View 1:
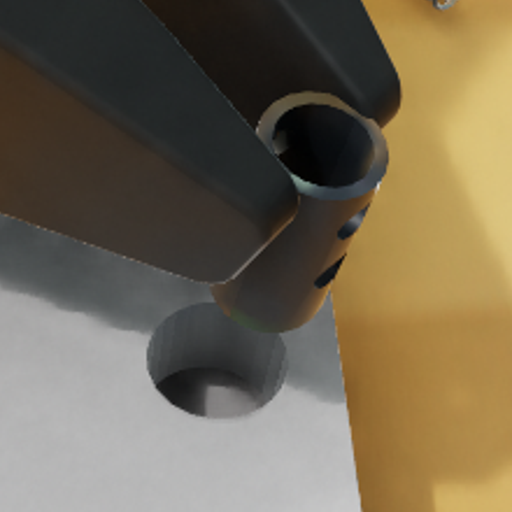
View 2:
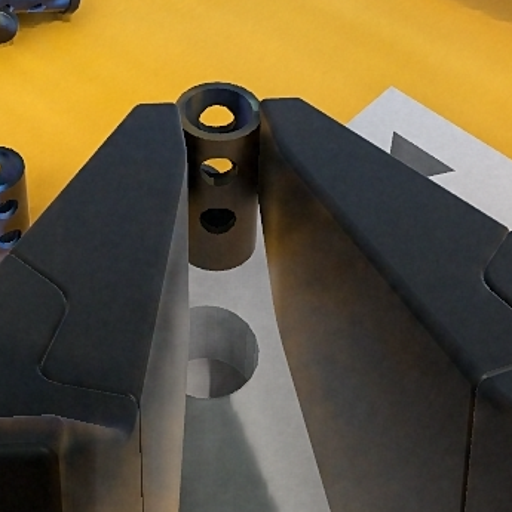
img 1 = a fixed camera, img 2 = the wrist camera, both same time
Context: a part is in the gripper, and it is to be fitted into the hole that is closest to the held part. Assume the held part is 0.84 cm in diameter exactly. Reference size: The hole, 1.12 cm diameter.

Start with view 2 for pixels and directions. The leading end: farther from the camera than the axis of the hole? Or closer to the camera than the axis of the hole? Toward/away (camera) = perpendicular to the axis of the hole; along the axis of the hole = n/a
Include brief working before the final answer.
View 2: leading end at [215, 242], hole at [207, 350]
View 1: leading end at [266, 285], hole at [218, 358]
Let g be the gap along the axis, d the offset away from view 2's camera, and s the offset to the right in view 2
s ≈ 0.6 mm
In view 2 it looks 10.6 mm out along the axis: 0.53 g + 0.85 d = 10.6
In view 1 it looks 5.9 mm out along the axis: 0.52 g - 0.48 d - 0.7 s = 5.9
Solving: g = 15.0 mm, d = 3.1 mm
Final answer: Farther
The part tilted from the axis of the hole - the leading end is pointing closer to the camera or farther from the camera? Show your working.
If it were straight, the part would be seen about 37° from end-on
It's seen about 43° from end-on
Its tail end leans 43 - 37 = 6° farther from the camera, so its leading end points closer to the camera
Final answer: Closer
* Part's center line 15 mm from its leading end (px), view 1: [313, 171]
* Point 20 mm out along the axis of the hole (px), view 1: [247, 215]
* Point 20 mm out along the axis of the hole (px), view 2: [210, 236]
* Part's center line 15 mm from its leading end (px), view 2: [217, 133]
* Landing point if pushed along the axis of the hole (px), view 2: [213, 325]
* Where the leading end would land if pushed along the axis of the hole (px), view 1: [242, 386]
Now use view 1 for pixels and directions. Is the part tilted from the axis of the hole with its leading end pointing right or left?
Left
